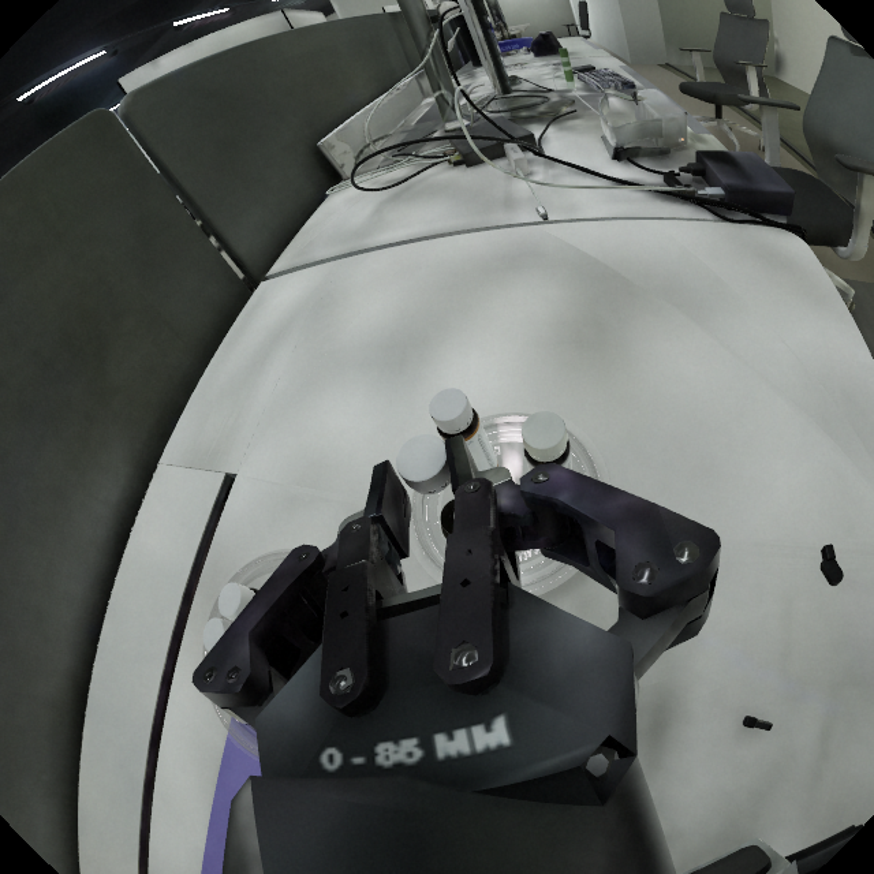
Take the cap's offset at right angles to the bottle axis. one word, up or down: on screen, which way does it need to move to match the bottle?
down
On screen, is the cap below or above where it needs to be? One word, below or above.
above
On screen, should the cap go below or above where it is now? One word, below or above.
below
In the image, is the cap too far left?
Yes
